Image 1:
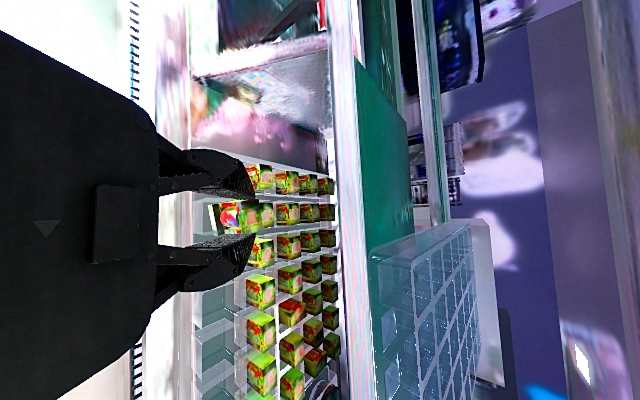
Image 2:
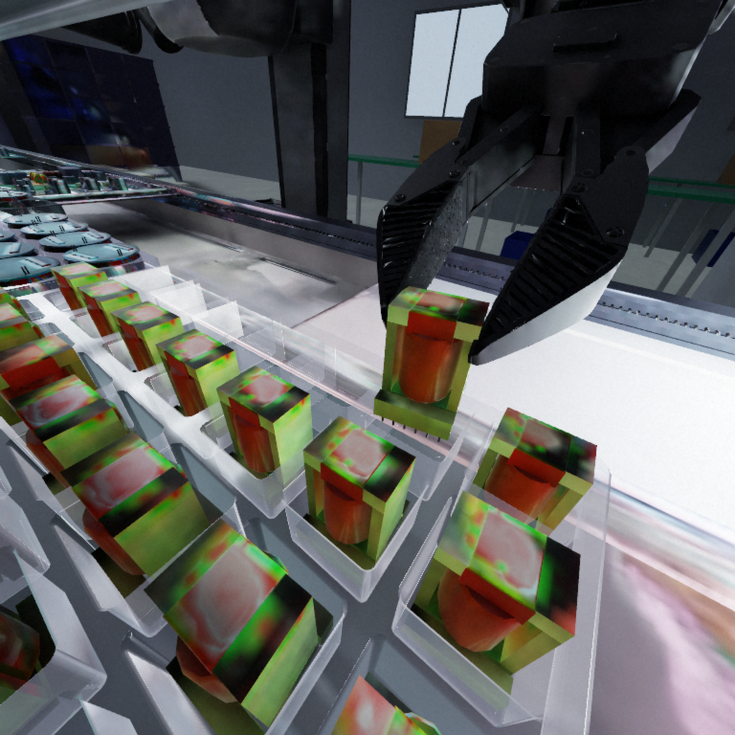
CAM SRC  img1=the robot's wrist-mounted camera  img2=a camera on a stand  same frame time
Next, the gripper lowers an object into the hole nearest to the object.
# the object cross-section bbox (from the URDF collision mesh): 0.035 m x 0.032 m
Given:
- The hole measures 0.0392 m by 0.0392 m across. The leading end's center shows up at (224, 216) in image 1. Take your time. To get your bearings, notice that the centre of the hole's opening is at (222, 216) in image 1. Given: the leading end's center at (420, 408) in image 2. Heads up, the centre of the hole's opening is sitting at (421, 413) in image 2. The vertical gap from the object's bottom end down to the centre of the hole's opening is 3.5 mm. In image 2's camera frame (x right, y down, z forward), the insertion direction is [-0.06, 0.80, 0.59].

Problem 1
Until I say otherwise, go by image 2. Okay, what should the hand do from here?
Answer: Twist the object 11° clockwise, as seen from its rear end. Then push it straight in.

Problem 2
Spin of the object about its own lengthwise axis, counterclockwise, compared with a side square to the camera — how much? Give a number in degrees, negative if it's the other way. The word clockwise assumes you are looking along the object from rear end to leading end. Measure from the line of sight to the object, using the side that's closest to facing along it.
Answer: -10

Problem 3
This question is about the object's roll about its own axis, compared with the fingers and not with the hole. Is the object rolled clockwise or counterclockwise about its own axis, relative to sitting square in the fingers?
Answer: counterclockwise
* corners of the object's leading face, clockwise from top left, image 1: (208, 207), (235, 202), (239, 224), (212, 231)
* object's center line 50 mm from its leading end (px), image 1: (251, 216)
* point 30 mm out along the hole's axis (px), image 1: (236, 215)
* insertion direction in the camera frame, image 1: [-0.79, 0.07, 0.61]
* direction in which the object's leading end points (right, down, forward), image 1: [-0.81, 0.06, 0.58]
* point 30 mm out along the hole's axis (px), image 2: (433, 360)
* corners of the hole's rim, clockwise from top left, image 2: (360, 417), (405, 375), (478, 409), (442, 464)
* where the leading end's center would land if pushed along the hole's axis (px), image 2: (419, 413)
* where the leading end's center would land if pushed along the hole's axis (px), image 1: (223, 216)

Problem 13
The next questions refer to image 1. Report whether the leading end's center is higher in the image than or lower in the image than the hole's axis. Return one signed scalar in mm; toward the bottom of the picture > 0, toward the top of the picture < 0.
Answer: +0.6
